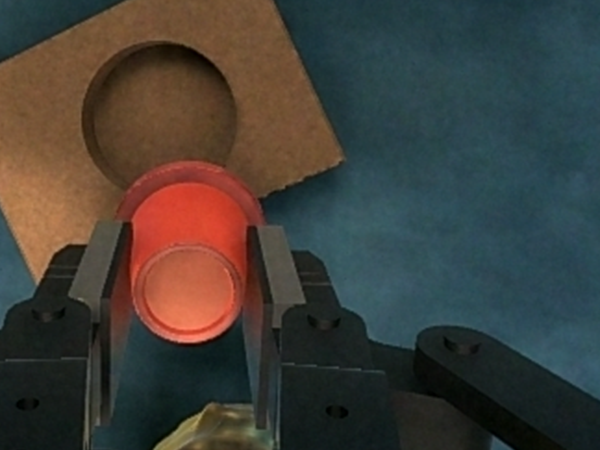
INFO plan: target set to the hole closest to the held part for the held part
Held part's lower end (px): (189, 233)
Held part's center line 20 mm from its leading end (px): (188, 269)
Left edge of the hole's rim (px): (81, 120)
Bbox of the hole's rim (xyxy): [81, 40, 237, 199]
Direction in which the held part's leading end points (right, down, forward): [-0.02, -0.25, 0.97]
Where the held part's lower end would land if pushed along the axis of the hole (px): (193, 228)
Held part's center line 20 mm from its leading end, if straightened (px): (174, 251)
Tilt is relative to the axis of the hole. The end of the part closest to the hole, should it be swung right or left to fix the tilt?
It should be swung right.
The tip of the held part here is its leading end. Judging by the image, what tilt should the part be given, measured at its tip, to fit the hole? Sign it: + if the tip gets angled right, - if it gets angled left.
8°
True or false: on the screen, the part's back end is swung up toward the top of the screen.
False
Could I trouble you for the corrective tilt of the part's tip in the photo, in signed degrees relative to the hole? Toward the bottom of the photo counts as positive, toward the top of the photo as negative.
+11°
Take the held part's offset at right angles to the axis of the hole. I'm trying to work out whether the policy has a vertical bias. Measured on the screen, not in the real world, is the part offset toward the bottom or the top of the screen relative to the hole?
Bottom
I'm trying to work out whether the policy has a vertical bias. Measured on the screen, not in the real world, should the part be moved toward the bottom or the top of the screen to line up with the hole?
Top
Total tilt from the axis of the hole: 13 degrees
